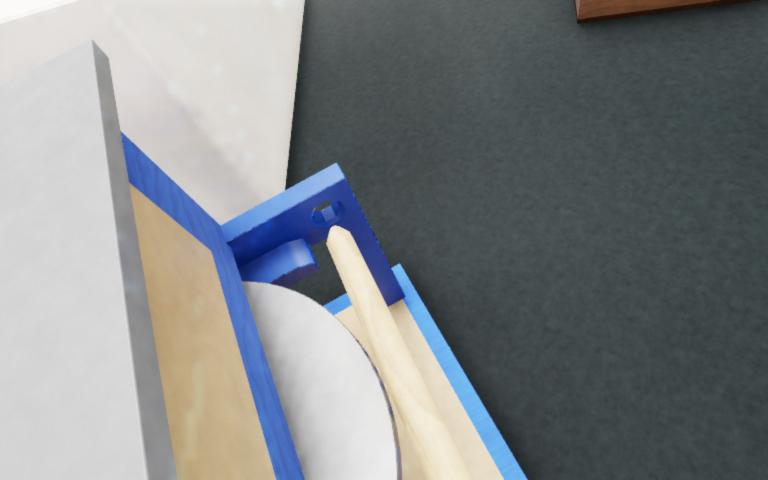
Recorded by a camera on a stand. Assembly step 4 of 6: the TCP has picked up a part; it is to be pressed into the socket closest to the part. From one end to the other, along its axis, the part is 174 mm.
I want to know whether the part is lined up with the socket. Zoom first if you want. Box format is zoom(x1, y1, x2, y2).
zoom(240, 160, 400, 320)
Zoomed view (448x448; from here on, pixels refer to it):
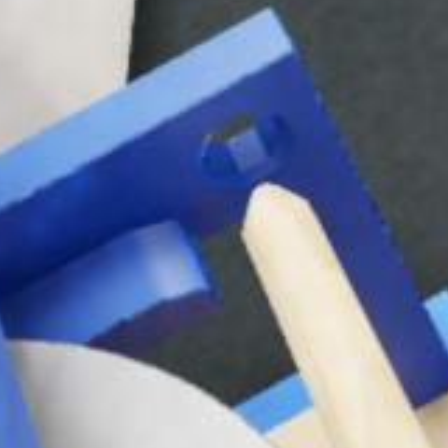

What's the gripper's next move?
Swing the part's rear end 12 degrees away from the camera, pivoting on its leading end. Move the part 1.6 mm away from the camera. Then push it straight in.
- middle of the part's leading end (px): (265, 194)
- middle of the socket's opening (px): (245, 150)
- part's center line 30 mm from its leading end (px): (350, 380)
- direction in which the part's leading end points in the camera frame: [-0.35, -0.61, 0.71]
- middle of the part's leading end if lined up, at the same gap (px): (271, 201)
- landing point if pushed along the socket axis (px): (239, 144)
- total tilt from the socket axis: 12 degrees
